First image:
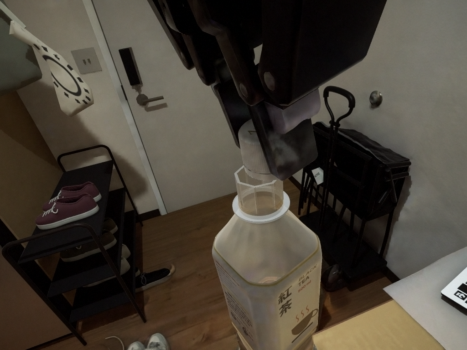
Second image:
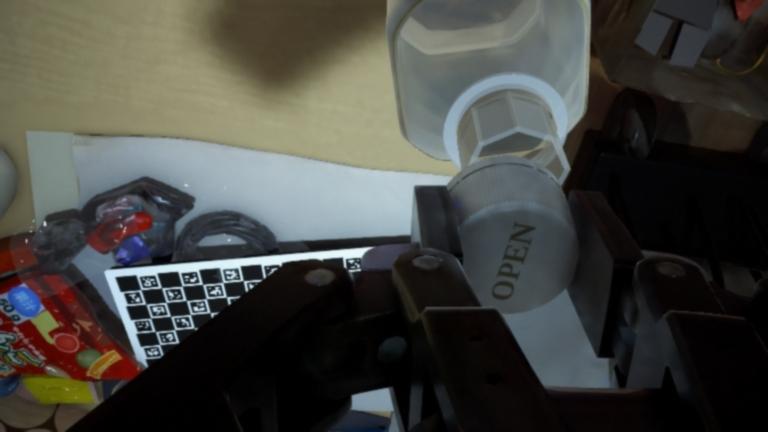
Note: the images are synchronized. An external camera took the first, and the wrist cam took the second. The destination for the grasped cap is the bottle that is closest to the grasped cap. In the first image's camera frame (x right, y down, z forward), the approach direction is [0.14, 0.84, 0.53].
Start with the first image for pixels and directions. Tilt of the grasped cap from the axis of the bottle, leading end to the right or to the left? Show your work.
Leading end at [273, 162]
10 mm back along its center line: [270, 145]
If it were straight, that would be at [272, 144]
The difference has a component of 1.9 px to the left
At about 2.03 px/mm, that's 1.9 / 2.03 = 0.9 mm
Its tail end leans asin(0.9 / 10) = 5° that way, so its leading end points to the right
Final answer: Right

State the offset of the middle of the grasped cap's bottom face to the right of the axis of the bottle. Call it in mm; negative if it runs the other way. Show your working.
Leading end at [273, 162], bottle at [257, 173]
Gap along the axis ≈ 5.5 mm
Pushed straight on, it lands at [274, 171]
Its miss has a component of 16.8 px to the right
Scale that way ≈ 1.89 px/mm
Offset = 16.8 / 1.89 = 8.9 mm
Final answer: 8.9

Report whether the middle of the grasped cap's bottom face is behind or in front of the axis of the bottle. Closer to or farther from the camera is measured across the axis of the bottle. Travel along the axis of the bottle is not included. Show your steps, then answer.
The first image: leading end at [273, 162], bottle at [257, 173]
The second image: leading end at [500, 213], bottle at [516, 172]
Let g be the gap along the axis, d the offset away from the first image's camera, and s the offset to the right in the first image
s ≈ 8.9 mm
In the first image it looks 5.0 mm out along the axis: 0.85 g + 0.53 d - 0.02 s = 5.0
In the second image it looks -6.2 mm across the axis (right is positive): 0.64 d - 0.77 s = -6.2
Solving: g = 5.5 mm, d = 1.0 mm
Final answer: Behind

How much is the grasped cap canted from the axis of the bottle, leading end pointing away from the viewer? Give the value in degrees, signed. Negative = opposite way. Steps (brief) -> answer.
Leading end at [273, 162]
10 mm back along its center line: [270, 145]
If it were straight, that would be at [272, 144]
The difference has a component of 0.7 px toward the viewer
At about 0.9 px/mm, that's 0.7 / 0.9 = 0.8 mm
Its tail end leans asin(0.8 / 10) = 5° that way, so its leading end points away from the viewer
Final answer: 5
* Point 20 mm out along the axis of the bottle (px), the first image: [254, 139]
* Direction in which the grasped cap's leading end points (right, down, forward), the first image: [0.23, 0.78, 0.57]
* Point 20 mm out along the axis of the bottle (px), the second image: [530, 223]
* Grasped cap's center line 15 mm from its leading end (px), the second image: [509, 246]
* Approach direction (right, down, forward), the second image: [0.00, -0.60, 0.80]
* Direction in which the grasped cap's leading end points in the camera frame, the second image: [0.01, -0.50, 0.86]
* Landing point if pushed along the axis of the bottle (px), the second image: [497, 199]

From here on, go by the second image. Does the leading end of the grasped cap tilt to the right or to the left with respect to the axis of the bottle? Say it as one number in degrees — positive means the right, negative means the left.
-1
